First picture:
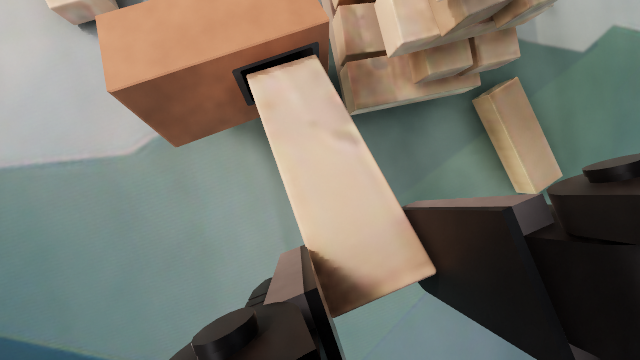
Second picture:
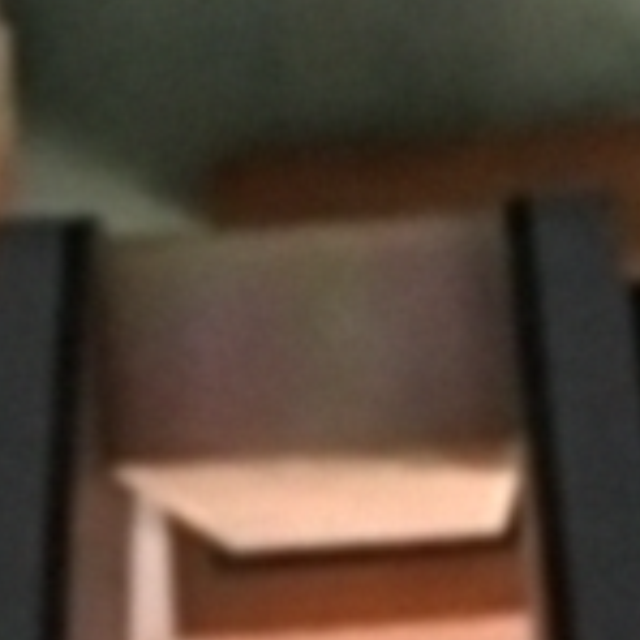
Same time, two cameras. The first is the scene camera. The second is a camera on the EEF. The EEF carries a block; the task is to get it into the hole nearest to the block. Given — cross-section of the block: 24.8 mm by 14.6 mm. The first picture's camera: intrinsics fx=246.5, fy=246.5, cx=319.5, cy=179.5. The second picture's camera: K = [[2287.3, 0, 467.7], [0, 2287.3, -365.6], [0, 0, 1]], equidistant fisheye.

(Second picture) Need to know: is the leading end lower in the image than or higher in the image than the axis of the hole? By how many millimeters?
lower, 0.2 mm
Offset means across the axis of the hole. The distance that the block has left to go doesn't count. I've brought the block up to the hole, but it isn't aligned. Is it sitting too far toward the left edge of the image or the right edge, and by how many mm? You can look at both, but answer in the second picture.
The left edge, 0.7 mm
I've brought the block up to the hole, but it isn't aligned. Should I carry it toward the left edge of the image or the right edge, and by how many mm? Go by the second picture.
The right edge, 0.7 mm
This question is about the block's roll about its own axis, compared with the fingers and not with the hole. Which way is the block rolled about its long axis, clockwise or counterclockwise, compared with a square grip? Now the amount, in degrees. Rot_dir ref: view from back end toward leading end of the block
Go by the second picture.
counterclockwise, 1°
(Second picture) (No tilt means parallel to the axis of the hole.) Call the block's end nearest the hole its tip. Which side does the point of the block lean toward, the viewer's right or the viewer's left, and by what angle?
The viewer's left, 3°
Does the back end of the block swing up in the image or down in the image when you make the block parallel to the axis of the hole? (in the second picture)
up
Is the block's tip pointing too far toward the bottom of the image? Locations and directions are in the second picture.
No
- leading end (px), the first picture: (285, 80)
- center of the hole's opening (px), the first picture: (280, 76)
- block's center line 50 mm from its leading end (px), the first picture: (338, 201)
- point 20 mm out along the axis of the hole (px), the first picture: (300, 119)
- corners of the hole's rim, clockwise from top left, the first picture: (239, 71), (312, 46), (314, 80), (252, 102)
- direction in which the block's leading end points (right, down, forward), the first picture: [-0.36, -0.84, 0.42]
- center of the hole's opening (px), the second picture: (370, 465)
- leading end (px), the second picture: (360, 462)
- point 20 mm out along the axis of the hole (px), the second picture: (350, 421)
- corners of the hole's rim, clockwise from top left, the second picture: (225, 395), (503, 370), (520, 535), (235, 559)
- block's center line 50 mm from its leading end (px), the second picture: (329, 394)
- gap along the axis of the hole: 2.7 mm
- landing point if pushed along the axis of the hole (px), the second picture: (362, 468)
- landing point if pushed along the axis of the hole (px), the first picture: (282, 75)
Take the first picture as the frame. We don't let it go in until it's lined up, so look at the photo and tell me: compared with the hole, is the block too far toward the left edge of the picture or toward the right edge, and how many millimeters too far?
Toward the right edge, 0.7 mm
